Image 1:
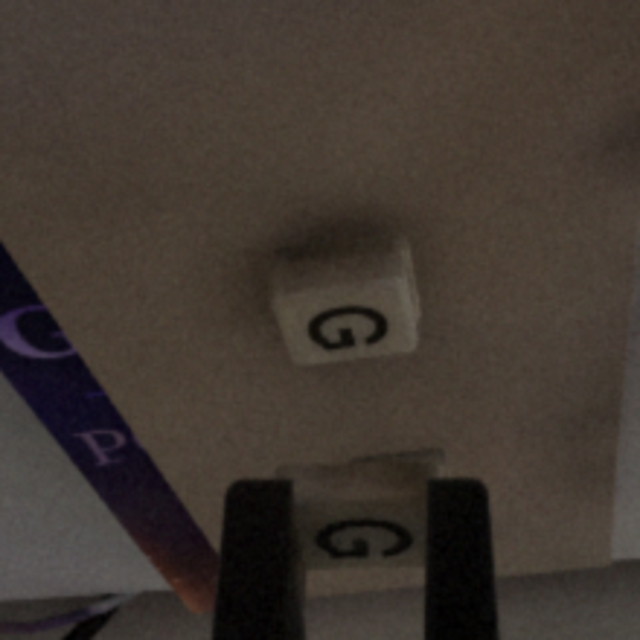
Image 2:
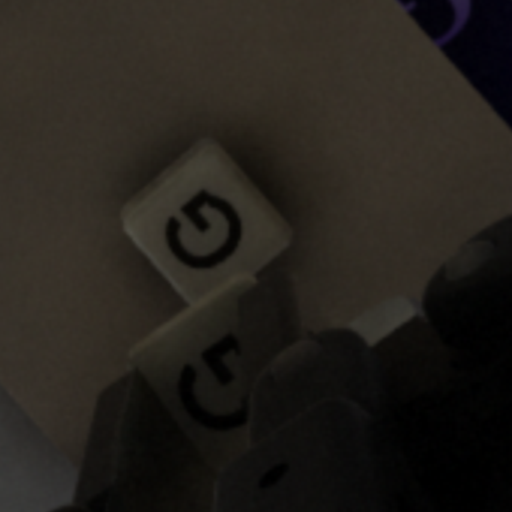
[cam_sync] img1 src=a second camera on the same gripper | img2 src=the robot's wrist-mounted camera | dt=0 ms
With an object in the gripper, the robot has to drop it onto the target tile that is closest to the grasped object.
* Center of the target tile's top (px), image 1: [346, 326]
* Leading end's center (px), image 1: [360, 500]
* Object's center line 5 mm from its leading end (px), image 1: [359, 538]
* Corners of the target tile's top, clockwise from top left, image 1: [266, 296], [404, 277], [419, 353], [294, 369]
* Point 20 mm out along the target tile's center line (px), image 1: [353, 447]
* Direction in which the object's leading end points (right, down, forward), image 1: [0.00, -0.82, 0.57]
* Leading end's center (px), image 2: [229, 369]
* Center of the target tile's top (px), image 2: [206, 233]
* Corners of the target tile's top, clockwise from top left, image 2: [118, 226], [212, 144], [296, 241], [201, 321]
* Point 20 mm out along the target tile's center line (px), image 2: [196, 272]
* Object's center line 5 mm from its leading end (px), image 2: [229, 383]
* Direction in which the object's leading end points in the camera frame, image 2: [0.00, -0.03, 1.00]
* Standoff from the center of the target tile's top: 32.8 mm
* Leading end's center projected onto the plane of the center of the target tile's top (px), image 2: [240, 289]
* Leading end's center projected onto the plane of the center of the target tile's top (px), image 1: [347, 285]
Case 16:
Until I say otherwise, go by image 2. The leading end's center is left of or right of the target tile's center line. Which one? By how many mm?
Right, 6.7 mm
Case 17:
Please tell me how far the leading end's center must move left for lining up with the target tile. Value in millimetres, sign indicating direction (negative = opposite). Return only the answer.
6.7
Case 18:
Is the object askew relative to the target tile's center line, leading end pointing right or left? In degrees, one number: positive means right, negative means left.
-3.9
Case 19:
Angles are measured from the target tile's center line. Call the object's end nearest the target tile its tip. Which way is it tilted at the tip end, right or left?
left
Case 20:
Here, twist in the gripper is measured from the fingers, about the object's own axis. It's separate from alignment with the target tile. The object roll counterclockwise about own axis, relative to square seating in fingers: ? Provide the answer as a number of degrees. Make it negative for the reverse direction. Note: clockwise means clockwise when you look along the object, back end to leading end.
0.1
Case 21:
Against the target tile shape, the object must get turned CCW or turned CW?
CCW
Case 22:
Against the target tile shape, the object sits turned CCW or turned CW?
CW
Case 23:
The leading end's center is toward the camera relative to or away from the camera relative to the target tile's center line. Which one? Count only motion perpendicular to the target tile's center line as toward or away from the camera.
Away
